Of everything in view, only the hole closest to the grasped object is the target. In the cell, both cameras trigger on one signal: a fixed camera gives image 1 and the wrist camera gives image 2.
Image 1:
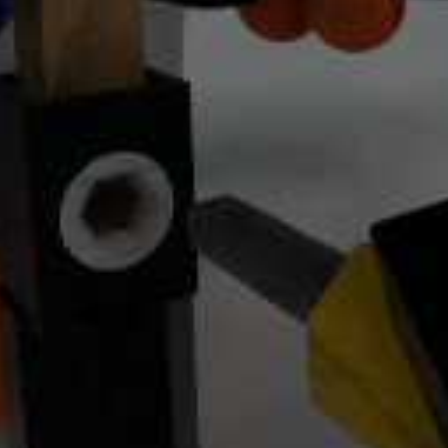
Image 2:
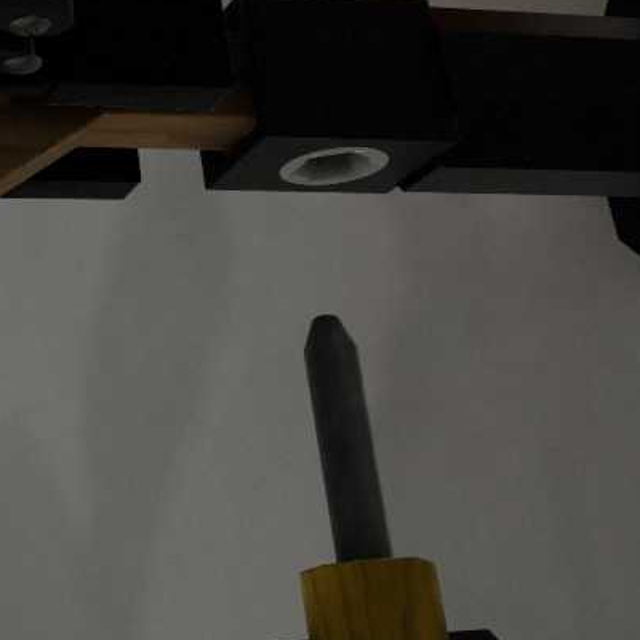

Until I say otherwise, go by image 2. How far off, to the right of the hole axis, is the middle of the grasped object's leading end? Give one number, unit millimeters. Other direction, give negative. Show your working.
Leading end at (324, 316), hole at (333, 166)
Gap along the axis ≈ 19.6 mm
Pushed straight in, it lands at (297, 164)
Its miss has a component of 35.0 px left
Scale that way ≈ 7.9 px/mm
Offset = 35.0 / 7.9 = 4.4 mm
Answer: -4.4
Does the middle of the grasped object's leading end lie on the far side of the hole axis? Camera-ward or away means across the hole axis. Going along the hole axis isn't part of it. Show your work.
Image 2: leading end at (324, 316), hole at (333, 166)
Image 1: leading end at (199, 215), hole at (118, 211)
Let g be the gap along the axis, d the offset away from image 2's camera, and s the offset to the right in image 2
s ≈ -4.4 mm
In image 2 it looks 17.6 mm out along the axis: 0.95 g + 0.32 d = 17.6
In image 1 it looks -4.2 mm across the axis (down is positive): 0.96 d + 0.29 s = -4.2
Solving: g = 19.6 mm, d = -3.0 mm
Answer: no
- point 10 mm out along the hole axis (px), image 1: (155, 238)
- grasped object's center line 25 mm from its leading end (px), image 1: (360, 311)
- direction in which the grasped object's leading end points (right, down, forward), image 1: [-0.53, -0.15, 0.84]
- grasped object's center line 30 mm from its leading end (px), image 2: (369, 583)
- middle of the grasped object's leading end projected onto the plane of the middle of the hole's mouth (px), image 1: (120, 165)
